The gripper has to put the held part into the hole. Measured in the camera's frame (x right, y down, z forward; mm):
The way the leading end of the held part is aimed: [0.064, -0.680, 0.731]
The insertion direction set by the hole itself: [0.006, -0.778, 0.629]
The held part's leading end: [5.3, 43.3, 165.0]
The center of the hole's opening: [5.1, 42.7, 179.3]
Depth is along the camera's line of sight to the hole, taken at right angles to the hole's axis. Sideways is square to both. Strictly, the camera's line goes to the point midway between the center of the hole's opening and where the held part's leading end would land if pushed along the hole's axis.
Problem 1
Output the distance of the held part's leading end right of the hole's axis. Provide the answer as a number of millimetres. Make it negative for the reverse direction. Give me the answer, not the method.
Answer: 0.5
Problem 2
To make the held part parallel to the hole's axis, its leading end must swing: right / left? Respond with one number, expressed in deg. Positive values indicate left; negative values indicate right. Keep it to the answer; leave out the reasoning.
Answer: 3
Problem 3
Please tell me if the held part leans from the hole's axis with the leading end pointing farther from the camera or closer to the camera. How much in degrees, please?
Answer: farther, 8 deg
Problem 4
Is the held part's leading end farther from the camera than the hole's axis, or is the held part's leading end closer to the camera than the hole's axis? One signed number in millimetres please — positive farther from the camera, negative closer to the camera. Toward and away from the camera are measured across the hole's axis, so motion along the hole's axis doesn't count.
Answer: -10.7
